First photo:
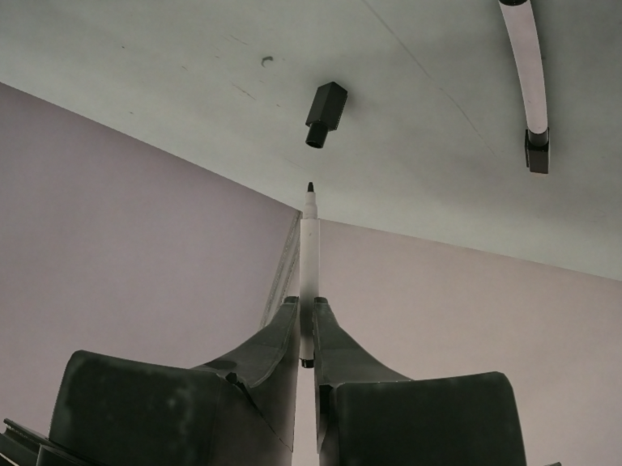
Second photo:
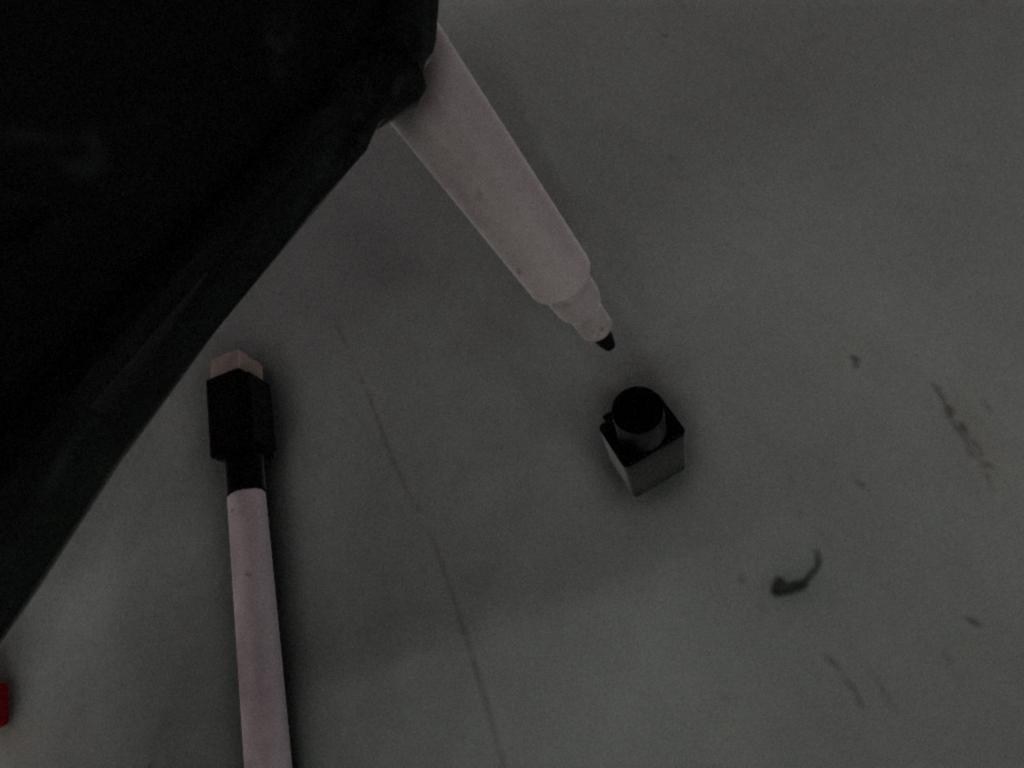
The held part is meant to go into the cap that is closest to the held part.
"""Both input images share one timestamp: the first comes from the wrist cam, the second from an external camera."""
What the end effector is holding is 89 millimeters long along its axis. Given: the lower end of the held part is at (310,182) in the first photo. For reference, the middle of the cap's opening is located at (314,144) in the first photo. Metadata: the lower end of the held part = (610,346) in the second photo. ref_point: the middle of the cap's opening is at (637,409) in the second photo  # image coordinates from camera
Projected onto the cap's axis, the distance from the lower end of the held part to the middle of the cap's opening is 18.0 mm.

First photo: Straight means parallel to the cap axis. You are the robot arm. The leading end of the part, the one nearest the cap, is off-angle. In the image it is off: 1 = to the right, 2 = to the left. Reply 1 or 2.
2
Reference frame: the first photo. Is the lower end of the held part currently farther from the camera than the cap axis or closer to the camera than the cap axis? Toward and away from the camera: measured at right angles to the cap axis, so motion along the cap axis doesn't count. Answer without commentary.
farther
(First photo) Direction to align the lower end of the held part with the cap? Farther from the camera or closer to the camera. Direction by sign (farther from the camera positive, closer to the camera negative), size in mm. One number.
-2
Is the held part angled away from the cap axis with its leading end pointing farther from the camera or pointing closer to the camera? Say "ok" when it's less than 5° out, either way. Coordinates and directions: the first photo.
ok
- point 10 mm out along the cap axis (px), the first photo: (308,163)
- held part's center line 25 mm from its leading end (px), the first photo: (310,234)
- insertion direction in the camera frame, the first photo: [0.29, -0.95, 0.07]
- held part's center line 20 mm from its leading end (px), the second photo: (553,268)
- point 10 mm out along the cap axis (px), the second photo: (632,386)
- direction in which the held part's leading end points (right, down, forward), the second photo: [0.49, 0.47, 0.73]
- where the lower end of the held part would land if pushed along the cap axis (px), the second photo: (621,392)
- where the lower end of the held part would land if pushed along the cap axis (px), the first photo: (321,148)
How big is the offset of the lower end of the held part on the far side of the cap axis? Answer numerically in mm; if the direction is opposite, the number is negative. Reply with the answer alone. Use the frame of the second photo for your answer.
4
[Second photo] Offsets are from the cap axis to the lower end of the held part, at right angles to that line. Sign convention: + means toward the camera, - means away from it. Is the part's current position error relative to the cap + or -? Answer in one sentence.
The error is -.
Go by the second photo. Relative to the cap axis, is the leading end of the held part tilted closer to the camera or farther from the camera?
closer
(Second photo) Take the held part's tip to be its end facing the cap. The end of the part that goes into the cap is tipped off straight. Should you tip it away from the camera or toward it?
away
